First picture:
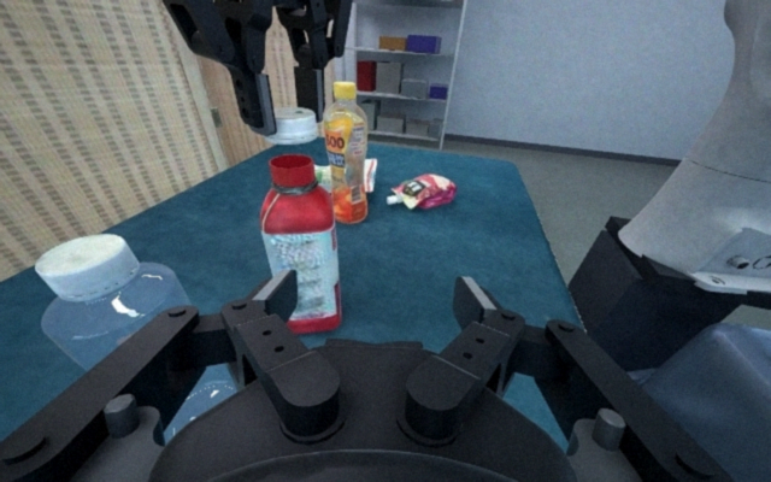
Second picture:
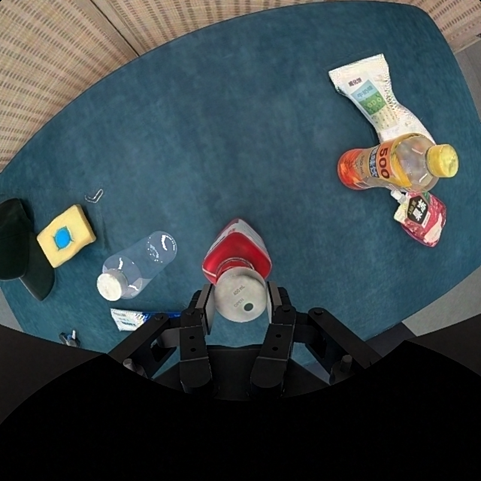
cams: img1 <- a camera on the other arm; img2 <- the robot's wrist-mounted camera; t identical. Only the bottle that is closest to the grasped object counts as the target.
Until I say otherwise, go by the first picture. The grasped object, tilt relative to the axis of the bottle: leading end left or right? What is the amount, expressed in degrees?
Right, 1°
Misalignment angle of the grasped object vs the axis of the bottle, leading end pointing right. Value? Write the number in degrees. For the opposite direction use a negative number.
1
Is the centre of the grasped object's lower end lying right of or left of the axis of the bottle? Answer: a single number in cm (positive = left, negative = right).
-0.26
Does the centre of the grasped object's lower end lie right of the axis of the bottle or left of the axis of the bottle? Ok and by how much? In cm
Right, 0.26 cm
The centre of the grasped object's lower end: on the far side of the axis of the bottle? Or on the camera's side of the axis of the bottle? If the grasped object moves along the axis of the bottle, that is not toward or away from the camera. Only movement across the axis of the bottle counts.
Far side
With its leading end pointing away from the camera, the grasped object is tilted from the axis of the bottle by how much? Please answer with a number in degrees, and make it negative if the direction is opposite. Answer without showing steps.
1
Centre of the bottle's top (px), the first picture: (291, 161)
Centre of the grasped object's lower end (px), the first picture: (291, 136)
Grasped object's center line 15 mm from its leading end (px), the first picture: (288, 116)
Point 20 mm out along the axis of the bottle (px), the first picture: (287, 135)
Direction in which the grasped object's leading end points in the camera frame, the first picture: [-0.04, 0.80, 0.60]
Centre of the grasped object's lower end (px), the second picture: (241, 290)
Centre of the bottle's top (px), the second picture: (235, 284)
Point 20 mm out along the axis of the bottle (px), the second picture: (234, 294)
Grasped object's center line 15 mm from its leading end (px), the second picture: (240, 298)
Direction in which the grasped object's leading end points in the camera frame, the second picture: [0.03, -0.23, 0.97]
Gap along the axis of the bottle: 1.78 cm
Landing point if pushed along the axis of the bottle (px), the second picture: (241, 281)
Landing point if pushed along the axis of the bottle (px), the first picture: (294, 158)
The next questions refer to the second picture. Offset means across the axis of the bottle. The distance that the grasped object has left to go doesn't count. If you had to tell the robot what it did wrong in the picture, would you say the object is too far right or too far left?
I'd say it's too far right.
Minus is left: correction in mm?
-5.1 mm
